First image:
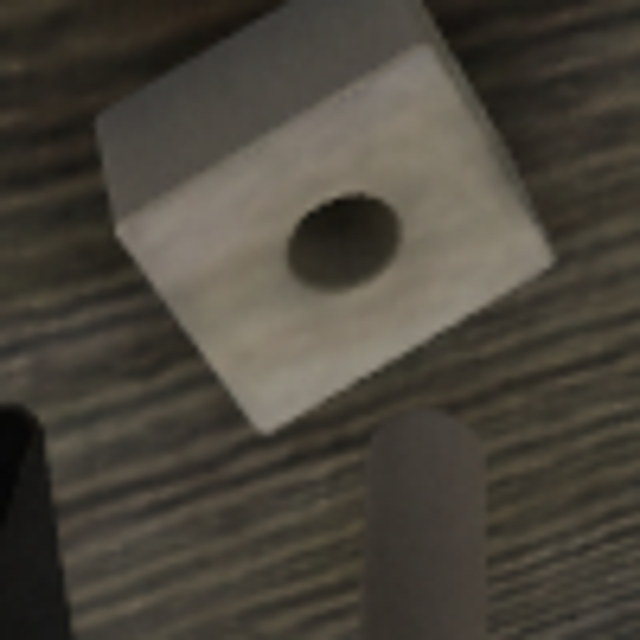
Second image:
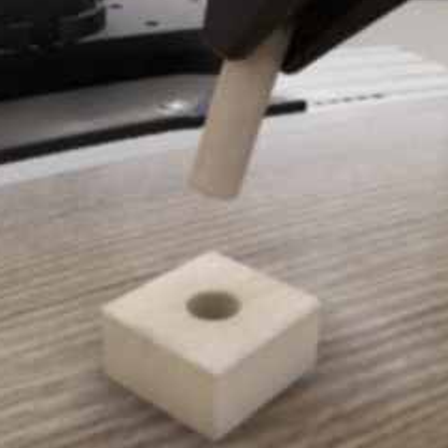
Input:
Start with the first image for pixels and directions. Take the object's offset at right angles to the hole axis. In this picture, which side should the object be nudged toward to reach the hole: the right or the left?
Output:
It should be nudged toward the left.
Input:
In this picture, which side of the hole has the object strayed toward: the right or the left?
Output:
It has strayed toward the right.
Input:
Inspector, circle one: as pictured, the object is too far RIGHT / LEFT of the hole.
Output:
Right
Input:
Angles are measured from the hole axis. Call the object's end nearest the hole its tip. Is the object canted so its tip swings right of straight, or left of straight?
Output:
Right
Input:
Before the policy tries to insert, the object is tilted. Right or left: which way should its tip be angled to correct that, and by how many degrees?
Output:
Left, 16 degrees
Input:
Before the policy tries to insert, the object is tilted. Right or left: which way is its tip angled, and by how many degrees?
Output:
Right, 16 degrees
